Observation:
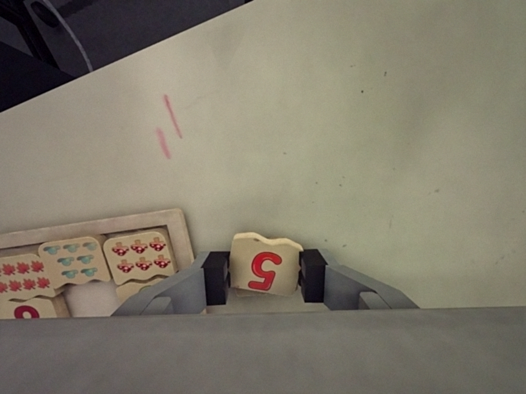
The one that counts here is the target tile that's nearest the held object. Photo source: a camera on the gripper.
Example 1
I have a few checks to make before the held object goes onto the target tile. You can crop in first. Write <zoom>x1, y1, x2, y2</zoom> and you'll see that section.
<zoom>190, 150, 350, 310</zoom>
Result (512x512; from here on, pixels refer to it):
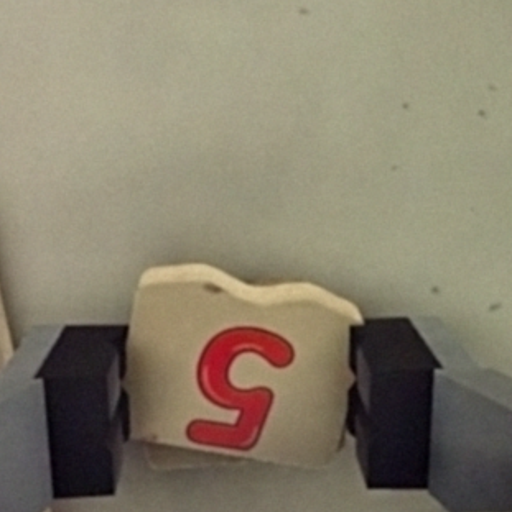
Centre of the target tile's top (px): x=240, y=390
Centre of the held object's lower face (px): x=238, y=353
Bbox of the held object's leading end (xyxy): [117, 253, 364, 445]
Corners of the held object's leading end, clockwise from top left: x=145, y=253, x=364, y=293, x=325, y=445, x=117, y=410
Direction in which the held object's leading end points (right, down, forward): [-0.01, -0.18, 0.98]
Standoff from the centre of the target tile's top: 3 mm
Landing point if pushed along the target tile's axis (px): x=238, y=343

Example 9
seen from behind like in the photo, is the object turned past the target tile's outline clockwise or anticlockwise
clockwise

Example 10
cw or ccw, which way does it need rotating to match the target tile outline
ccw

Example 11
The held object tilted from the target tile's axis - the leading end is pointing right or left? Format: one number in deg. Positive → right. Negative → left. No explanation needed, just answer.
-0.5

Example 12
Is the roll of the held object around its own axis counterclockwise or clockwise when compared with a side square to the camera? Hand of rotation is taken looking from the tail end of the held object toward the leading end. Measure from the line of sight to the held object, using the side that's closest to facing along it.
Clockwise

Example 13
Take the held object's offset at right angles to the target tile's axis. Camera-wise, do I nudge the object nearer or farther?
farther

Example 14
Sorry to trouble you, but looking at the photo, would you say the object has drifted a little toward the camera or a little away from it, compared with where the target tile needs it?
toward

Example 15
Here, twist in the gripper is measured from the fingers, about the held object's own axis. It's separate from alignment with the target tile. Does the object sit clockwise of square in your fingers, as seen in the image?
Yes

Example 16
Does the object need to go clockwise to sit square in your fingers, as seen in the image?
No
